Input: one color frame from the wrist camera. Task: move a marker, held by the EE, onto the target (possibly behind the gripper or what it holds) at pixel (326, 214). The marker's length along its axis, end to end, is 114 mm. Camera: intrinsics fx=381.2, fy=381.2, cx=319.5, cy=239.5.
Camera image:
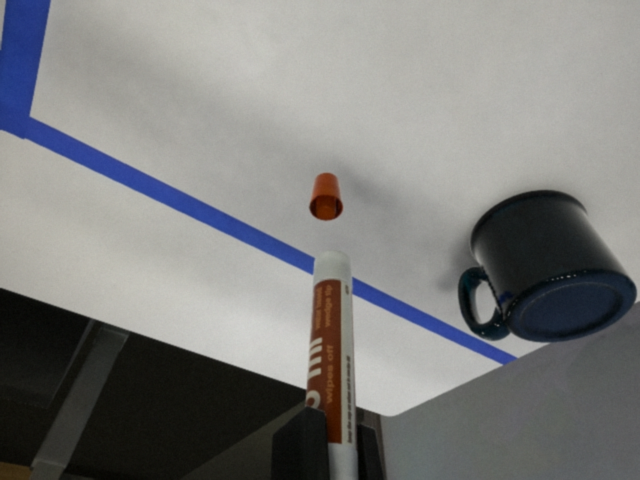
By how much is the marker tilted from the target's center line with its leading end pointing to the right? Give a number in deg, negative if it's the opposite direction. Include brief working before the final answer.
Leading end at [332, 262]
50 mm back along its center line: [331, 361]
If it were straight, that would be at [332, 360]
The difference has a component of 1.5 px to the left
At about 2.67 px/mm, that's 1.5 / 2.67 = 0.6 mm
Its rear end leans asin(0.6 / 50) = 1° that way, so its leading end points to the right
=> +1
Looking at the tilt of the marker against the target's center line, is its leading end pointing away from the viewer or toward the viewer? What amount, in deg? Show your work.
Leading end at [332, 262]
50 mm back along its center line: [331, 361]
If it were straight, that would be at [332, 360]
The difference has a component of 0.2 px away from the viewer
At about 1.35 px/mm, that's 0.2 / 1.35 = 0.1 mm
Its rear end leans asin(0.1 / 50) = 0° that way
=> 0°
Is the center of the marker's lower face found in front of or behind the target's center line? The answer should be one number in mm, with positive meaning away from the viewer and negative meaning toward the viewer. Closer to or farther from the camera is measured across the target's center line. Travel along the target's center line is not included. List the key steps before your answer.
Leading end at [332, 262], target at [326, 214]
Gap along the axis ≈ 33.0 mm
Pushed straight on, it lands at [332, 217]
Its miss has a component of 3.1 px away from the viewer
Scale that way ≈ 1.45 px/mm
Offset = 3.1 / 1.45 = 2.1 mm
=> +2.1
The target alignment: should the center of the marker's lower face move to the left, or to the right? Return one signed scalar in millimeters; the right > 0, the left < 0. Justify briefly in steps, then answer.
Leading end at [332, 262], target at [326, 214]
Gap along the axis ≈ 33.0 mm
Pushed straight on, it lands at [332, 217]
Its miss has a component of 6.9 px to the right
Scale that way ≈ 1.89 px/mm
Offset = 6.9 / 1.89 = 3.7 mm
=> -3.7
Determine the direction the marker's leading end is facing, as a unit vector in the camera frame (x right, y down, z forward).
[0.04, -0.69, 0.72]
